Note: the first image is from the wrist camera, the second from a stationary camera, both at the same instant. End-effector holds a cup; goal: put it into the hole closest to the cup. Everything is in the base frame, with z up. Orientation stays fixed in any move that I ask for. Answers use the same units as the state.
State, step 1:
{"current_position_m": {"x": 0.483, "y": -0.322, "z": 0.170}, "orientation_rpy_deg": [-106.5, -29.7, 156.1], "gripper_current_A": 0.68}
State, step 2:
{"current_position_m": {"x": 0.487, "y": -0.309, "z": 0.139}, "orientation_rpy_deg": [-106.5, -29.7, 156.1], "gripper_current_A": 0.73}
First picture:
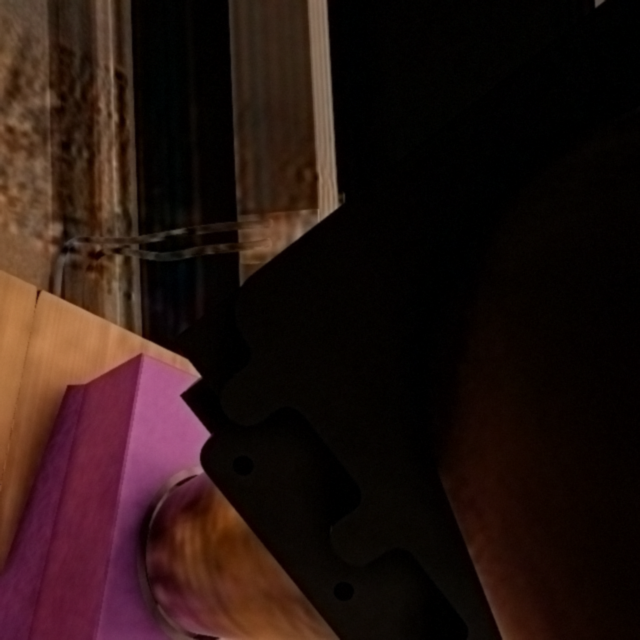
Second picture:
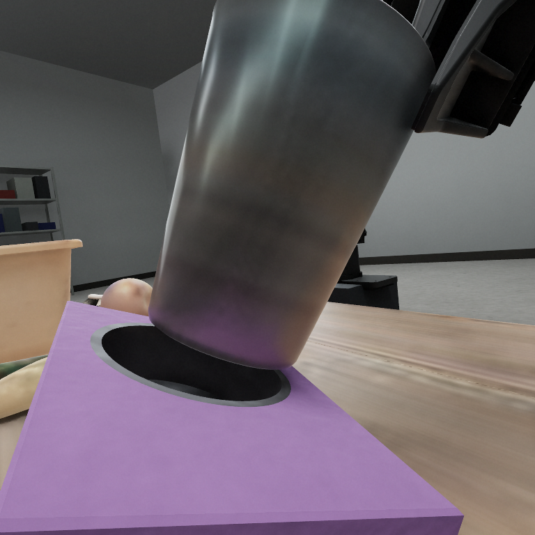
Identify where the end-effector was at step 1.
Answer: {"x": 0.483, "y": -0.322, "z": 0.170}
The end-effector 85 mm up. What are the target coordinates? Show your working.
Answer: Now at {"x": 0.487, "y": -0.309, "z": 0.139}
Move by {"x": 0.000, "y": 0.000, "z": 0.085}
x: 0.487 + 0.000 = 0.487
y: -0.309 + 0.000 = -0.309
z: 0.139 + 0.085 = 0.224
=> {"x": 0.487, "y": -0.309, "z": 0.224}
